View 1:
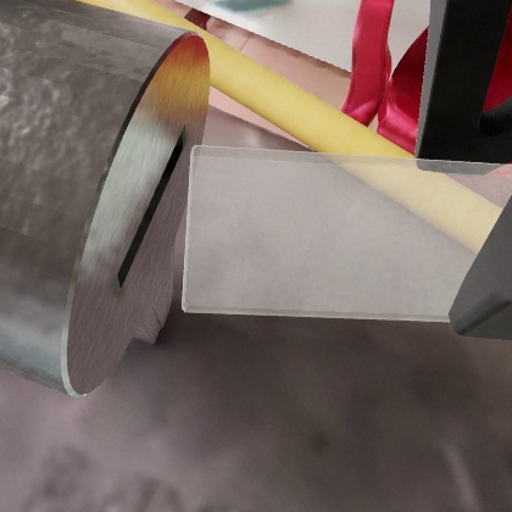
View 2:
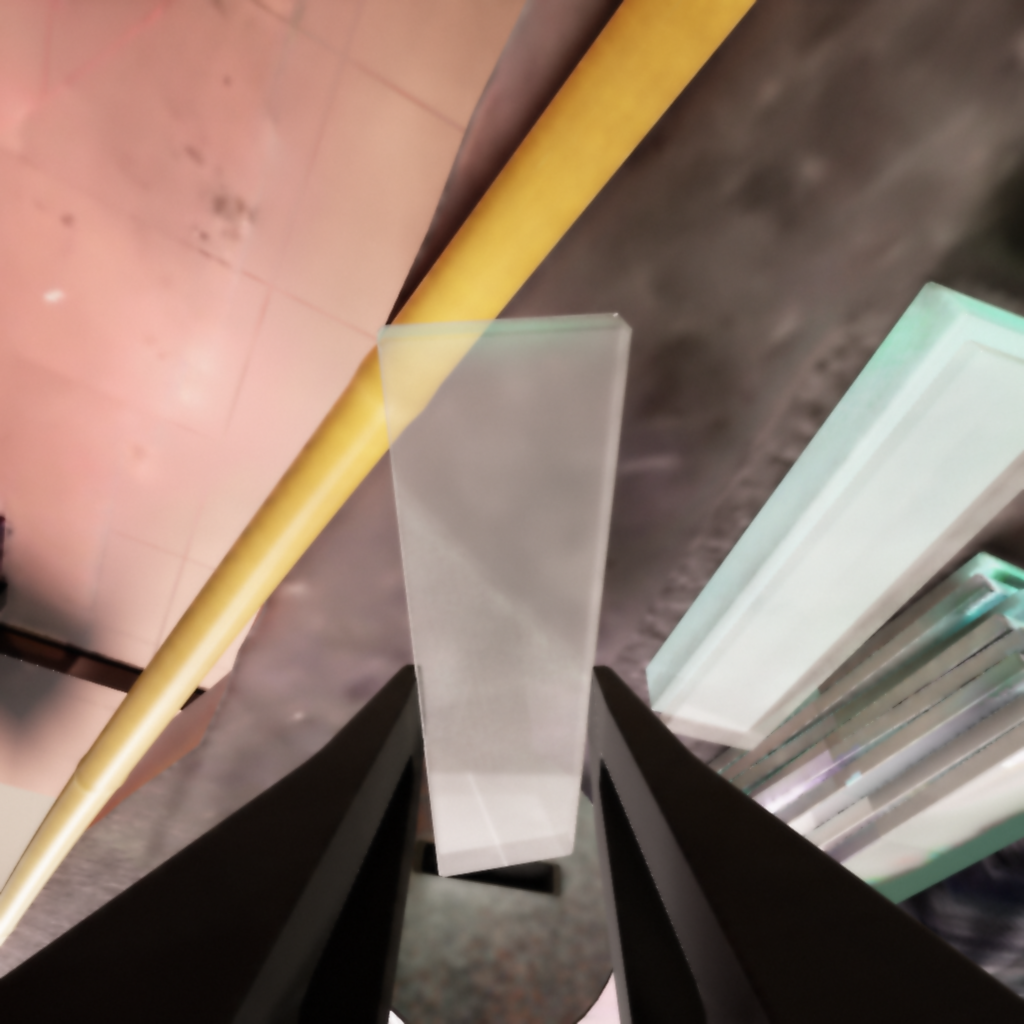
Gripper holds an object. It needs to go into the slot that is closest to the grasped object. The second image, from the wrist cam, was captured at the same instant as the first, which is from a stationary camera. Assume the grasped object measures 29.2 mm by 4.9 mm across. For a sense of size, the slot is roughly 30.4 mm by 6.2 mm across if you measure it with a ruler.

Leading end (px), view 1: [186, 224]
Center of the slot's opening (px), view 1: [153, 204]
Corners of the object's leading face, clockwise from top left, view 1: [192, 143], [182, 308], [181, 312], [190, 153]
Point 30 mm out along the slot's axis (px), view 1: [312, 254]
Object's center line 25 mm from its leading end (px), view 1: [322, 231]
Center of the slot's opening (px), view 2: [489, 868]
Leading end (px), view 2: [505, 855]
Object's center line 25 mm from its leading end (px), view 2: [505, 789]
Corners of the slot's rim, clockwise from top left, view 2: [424, 842], [553, 865], [553, 893], [420, 871]
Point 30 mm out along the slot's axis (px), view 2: [532, 806]
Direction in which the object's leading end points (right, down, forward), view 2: [-0.01, 0.82, 0.58]
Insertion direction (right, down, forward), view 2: [-0.30, 0.73, 0.61]
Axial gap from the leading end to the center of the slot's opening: 7.1 mm
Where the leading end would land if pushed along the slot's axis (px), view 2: [496, 868]
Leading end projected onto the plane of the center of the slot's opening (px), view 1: [150, 212]
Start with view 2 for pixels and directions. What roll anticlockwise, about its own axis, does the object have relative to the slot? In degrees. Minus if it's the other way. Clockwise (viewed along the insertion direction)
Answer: 11
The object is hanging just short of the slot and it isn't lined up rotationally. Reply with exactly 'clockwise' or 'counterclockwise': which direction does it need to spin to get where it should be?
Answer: clockwise
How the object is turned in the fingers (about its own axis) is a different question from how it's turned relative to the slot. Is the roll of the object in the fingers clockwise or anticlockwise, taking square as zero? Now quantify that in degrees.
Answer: 10° anticlockwise
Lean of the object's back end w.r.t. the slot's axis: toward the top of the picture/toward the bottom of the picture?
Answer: Up
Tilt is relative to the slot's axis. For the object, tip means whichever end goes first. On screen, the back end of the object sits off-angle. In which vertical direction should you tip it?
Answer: Down
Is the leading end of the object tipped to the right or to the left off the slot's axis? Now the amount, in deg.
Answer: 17° right
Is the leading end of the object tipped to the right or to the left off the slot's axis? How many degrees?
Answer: 17° right
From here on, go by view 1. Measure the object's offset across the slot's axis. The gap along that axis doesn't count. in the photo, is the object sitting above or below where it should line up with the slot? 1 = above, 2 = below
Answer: 2
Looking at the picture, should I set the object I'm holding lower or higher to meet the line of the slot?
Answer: higher
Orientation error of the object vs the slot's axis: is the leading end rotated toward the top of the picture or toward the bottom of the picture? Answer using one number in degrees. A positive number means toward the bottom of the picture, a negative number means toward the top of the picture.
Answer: 14
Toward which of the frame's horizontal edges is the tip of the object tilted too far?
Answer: Toward the bottom edge
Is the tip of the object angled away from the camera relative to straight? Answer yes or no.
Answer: no
